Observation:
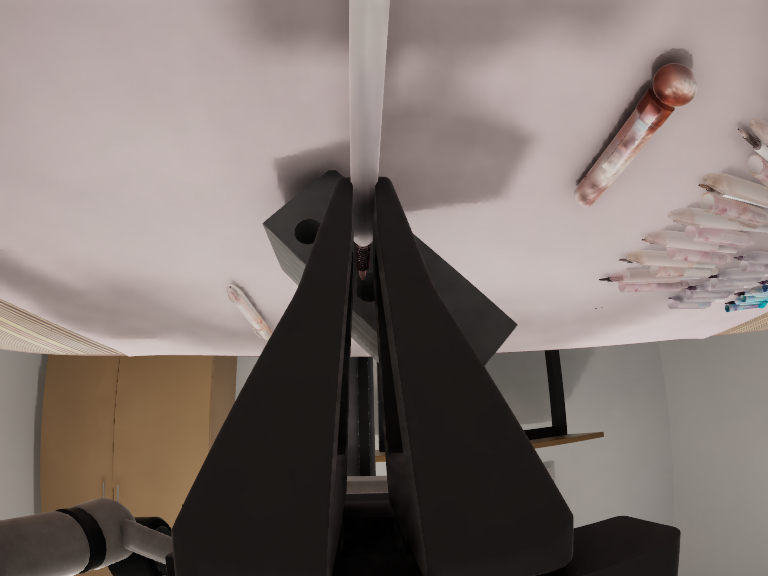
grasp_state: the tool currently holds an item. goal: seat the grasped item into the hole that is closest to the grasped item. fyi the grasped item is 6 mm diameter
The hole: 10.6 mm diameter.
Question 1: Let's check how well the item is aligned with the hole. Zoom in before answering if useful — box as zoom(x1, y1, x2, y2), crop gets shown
zoom(300, 230, 410, 340)
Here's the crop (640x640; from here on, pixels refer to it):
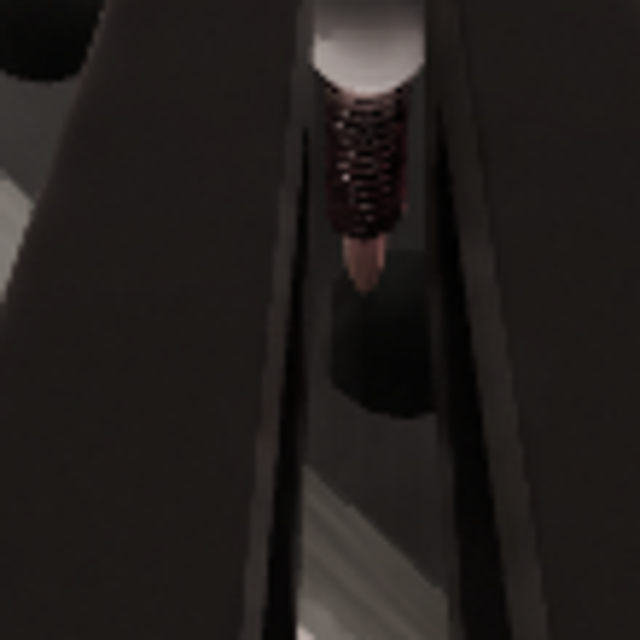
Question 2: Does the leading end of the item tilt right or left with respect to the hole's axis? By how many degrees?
1° right
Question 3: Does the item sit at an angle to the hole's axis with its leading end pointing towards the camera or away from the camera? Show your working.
If it were straight, the item would be seen about 22° from end-on
It's seen about 29° from end-on
Its tail end leans 29 - 22 = 7° away from the camera, so its leading end points towards the camera
Final answer: Towards
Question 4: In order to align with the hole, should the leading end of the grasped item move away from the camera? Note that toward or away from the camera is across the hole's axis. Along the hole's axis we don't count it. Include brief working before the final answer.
Leading end at (364, 286), hole at (405, 333)
Gap along the axis ≈ 12.1 mm
Pushed straight in, it lands at (362, 365)
Its miss has a component of 34.8 px towards the camera
Scale that way ≈ 16.01 px/mm
Offset = 34.8 / 16.01 = 2.2 mm
Final answer: Yes
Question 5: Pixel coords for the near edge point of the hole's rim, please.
(400, 419)
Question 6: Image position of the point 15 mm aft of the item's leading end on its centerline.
(366, 134)
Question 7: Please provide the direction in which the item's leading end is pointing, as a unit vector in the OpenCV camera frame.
[-0.05, 0.46, 0.88]
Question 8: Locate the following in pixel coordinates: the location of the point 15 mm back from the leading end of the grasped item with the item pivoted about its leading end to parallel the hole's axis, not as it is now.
(368, 167)
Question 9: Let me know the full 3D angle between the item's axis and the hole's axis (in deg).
7
